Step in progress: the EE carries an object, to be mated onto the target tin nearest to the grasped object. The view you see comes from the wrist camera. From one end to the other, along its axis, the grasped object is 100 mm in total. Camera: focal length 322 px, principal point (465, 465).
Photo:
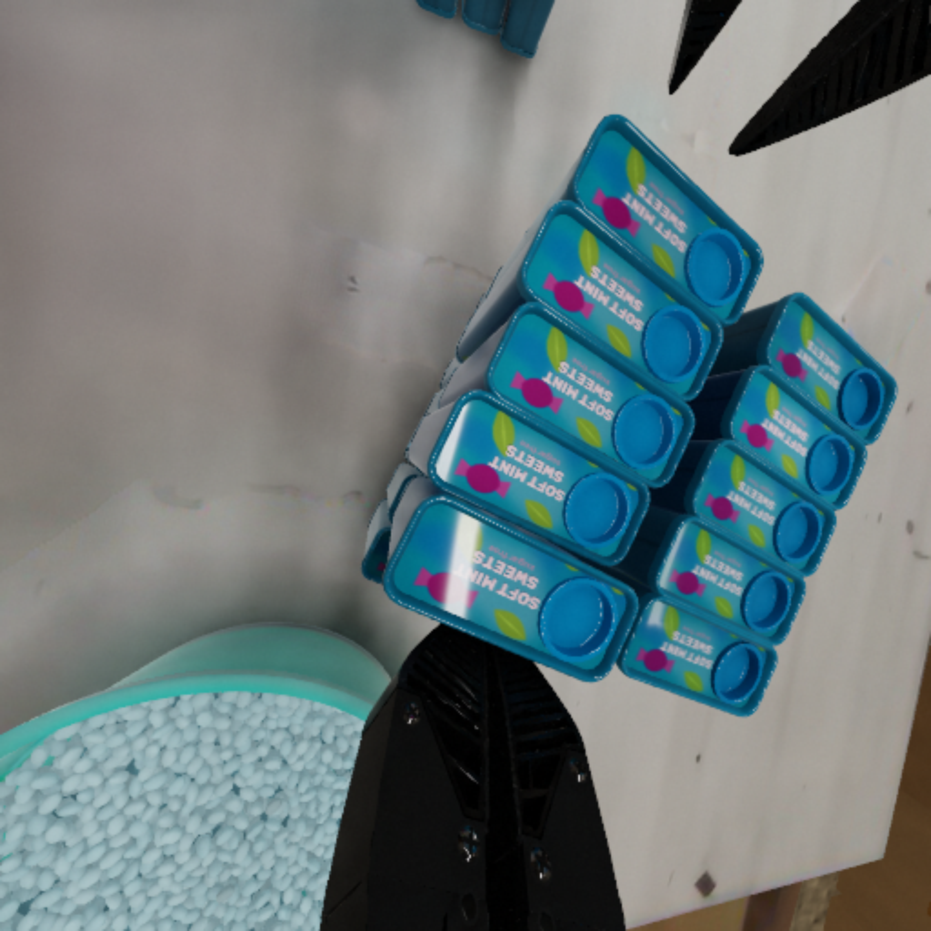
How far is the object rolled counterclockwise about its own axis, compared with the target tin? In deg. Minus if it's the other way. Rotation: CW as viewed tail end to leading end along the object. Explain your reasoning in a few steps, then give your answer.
Across its leading end, its midline runs from (449, 552) to (476, 500)
Matched to the target tin, that would run from (450, 552) to (475, 500)
So it's rolled about 1° clockwise
Final answer: -1
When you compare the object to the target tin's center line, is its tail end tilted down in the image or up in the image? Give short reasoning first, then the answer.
Leading end at (463, 526)
50 mm back along its center line: (483, 549)
If it were straight, that would be at (487, 554)
The difference has a component of 5.2 px up in the image
At about 2.09 px/mm, that's 5.2 / 2.09 = 2.5 mm
Its tail end leans asin(2.5 / 50) = 3° that way, so its leading end points down in the image
Final answer: Up
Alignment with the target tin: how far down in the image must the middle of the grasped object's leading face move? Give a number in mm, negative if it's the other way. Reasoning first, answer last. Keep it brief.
Leading end at (463, 526), target tin at (455, 522)
Gap along the axis ≈ 10.2 mm
Pushed straight on, it lands at (459, 522)
Its miss has a component of 0.1 px up in the image
Scale that way ≈ 1.52 px/mm
Offset = 0.1 / 1.52 = 0.1 mm
Final answer: +0.1
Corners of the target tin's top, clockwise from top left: (408, 469), (521, 522), (498, 571), (382, 522)
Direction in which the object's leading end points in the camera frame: [-0.19, -0.03, 0.98]
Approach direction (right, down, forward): [-0.23, -0.08, 0.97]
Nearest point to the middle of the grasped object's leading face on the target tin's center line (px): (459, 526)
